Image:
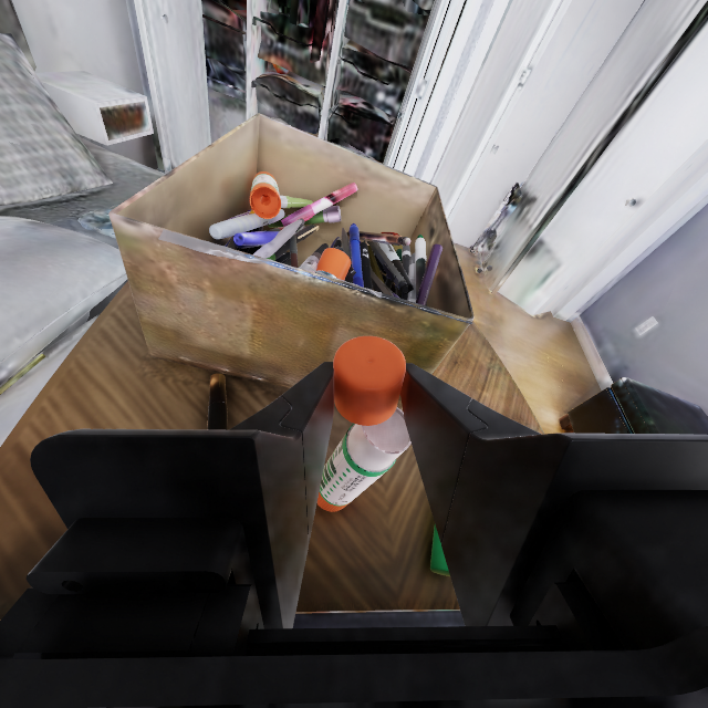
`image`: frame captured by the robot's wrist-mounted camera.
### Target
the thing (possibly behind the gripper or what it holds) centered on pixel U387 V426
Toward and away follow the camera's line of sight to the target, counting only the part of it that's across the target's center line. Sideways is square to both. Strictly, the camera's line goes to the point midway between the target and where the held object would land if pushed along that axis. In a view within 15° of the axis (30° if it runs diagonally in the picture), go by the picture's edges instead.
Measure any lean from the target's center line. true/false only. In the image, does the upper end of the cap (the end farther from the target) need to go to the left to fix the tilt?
false

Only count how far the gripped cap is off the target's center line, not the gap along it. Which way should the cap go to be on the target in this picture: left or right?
right

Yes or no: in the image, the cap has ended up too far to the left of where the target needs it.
Yes
